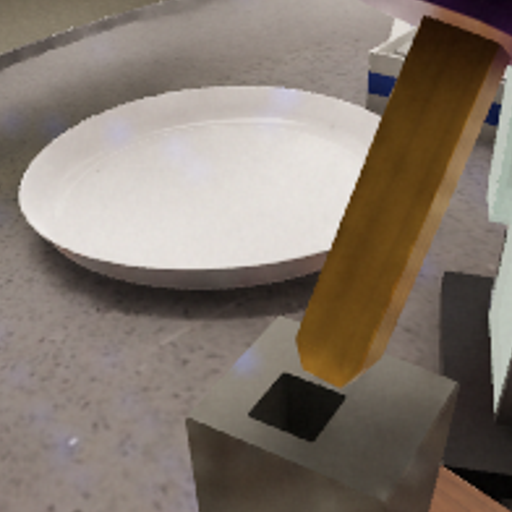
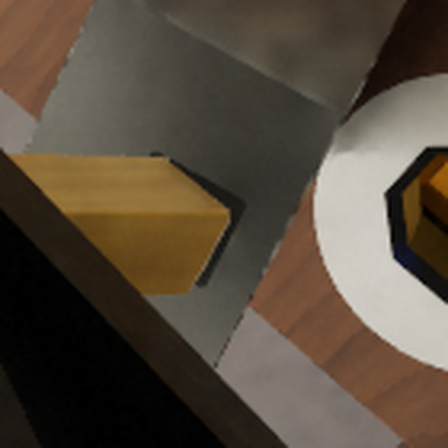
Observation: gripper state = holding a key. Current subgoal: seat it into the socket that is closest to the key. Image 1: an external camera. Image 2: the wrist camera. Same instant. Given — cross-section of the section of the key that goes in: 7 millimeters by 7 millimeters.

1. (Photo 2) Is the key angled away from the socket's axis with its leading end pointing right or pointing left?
Right

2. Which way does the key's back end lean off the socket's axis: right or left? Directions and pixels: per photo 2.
Left

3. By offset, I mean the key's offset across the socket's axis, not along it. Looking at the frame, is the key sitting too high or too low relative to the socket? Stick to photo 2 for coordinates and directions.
Too high

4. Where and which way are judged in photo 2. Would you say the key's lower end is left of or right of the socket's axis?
Right

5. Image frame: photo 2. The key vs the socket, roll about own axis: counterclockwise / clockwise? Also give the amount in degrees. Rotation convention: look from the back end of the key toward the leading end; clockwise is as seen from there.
1° counterclockwise

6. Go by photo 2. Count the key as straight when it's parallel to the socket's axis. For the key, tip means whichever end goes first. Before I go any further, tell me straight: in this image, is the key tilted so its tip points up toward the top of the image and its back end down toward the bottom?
No

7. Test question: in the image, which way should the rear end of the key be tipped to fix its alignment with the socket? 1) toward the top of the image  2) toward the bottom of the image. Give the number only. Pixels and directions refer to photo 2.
2
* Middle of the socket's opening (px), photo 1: (297, 405)
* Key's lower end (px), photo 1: (328, 375)
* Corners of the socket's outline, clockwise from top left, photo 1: (283, 371), (347, 396), (312, 443), (246, 415)
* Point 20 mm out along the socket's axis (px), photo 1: (299, 252)
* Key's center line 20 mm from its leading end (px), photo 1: (406, 185)
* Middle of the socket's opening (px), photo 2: (178, 219)
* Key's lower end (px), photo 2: (197, 224)
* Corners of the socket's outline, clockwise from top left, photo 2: (152, 148), (248, 202), (204, 289), (110, 235)
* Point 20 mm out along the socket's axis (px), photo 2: (105, 331)
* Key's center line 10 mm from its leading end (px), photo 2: (115, 226)
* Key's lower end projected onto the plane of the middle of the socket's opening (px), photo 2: (222, 184)
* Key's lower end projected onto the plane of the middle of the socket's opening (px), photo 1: (325, 430)
